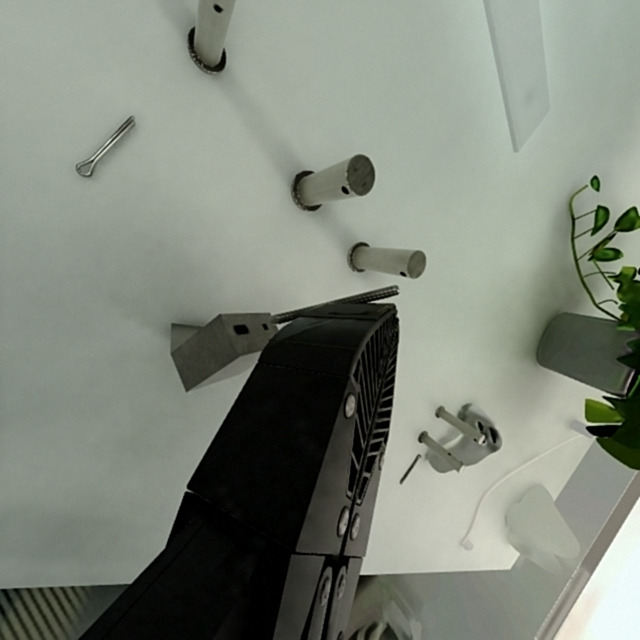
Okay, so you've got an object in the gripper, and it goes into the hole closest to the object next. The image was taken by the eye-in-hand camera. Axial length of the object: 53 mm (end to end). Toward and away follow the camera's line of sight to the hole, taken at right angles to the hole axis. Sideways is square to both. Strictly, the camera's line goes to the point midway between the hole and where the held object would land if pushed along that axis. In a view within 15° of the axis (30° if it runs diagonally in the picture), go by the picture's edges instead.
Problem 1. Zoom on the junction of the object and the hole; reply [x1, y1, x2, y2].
[200, 300, 320, 420]
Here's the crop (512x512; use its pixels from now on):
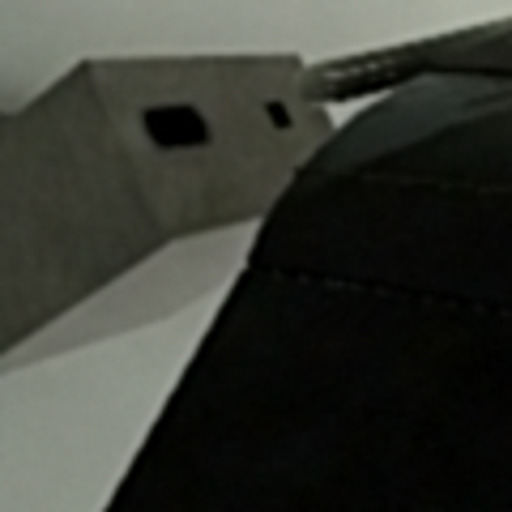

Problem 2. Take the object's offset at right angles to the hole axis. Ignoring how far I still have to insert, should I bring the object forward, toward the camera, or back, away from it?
I should bring it back.

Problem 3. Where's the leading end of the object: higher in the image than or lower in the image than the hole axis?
Lower

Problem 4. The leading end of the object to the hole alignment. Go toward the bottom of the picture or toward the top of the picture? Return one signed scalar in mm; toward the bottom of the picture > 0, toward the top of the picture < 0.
-4

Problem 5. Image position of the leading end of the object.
(298, 90)

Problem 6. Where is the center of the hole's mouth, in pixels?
(176, 126)

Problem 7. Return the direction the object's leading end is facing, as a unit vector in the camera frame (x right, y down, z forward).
[-0.94, 0.22, 0.26]

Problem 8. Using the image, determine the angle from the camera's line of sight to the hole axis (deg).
52.0

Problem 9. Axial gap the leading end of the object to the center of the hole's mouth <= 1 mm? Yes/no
No

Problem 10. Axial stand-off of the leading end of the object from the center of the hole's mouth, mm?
17 mm

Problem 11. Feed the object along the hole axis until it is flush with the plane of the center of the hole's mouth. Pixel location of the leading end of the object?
(181, 172)

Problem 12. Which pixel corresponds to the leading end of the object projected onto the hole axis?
(289, 43)

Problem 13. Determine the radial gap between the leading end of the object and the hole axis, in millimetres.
6
